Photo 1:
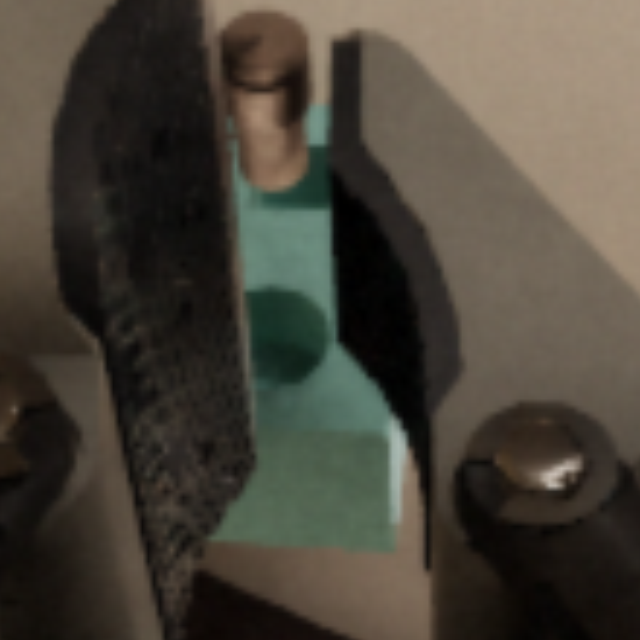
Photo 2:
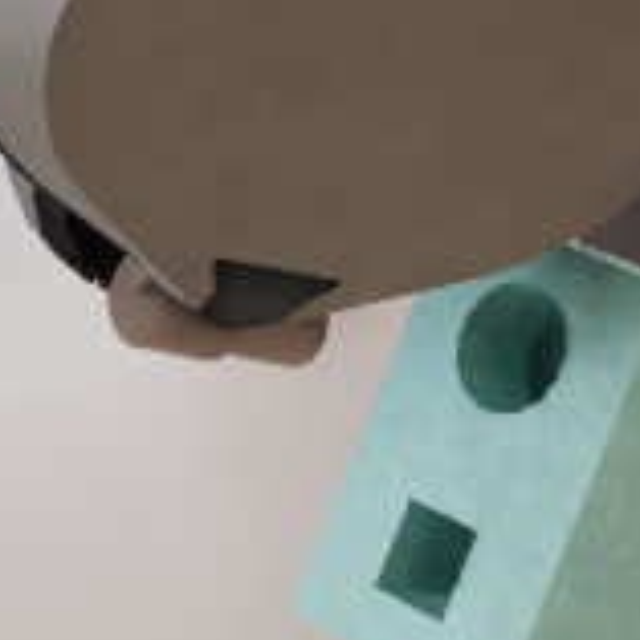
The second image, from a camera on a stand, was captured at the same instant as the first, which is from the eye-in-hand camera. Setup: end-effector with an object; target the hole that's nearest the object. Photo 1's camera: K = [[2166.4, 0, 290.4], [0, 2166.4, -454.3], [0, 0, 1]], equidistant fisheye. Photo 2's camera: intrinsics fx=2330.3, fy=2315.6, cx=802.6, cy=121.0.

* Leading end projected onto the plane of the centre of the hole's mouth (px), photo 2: [482, 378]
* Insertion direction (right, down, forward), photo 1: [0.06, 0.80, 0.59]
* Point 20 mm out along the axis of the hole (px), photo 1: [251, 206]
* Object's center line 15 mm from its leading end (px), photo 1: [263, 46]
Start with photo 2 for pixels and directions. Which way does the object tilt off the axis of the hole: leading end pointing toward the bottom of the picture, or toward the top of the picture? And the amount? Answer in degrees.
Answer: Up, 2°
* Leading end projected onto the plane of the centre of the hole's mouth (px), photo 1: [289, 309]
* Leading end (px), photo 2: [304, 330]
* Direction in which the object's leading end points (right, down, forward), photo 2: [0.51, 0.23, 0.83]
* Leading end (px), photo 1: [273, 167]
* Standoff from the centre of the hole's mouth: 21.3 mm
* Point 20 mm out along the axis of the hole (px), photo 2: [347, 300]
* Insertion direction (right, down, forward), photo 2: [0.49, 0.25, 0.83]
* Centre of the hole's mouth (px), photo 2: [510, 347]
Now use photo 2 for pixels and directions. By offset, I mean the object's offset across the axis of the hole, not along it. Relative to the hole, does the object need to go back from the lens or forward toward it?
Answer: Forward toward the lens, 1.8 mm.
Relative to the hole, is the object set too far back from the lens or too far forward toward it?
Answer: Too far back from the lens, 1.8 mm.
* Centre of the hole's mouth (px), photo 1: [269, 337]
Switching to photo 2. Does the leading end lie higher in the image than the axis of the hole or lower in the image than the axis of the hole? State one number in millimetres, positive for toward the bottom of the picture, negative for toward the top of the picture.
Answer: 2.9
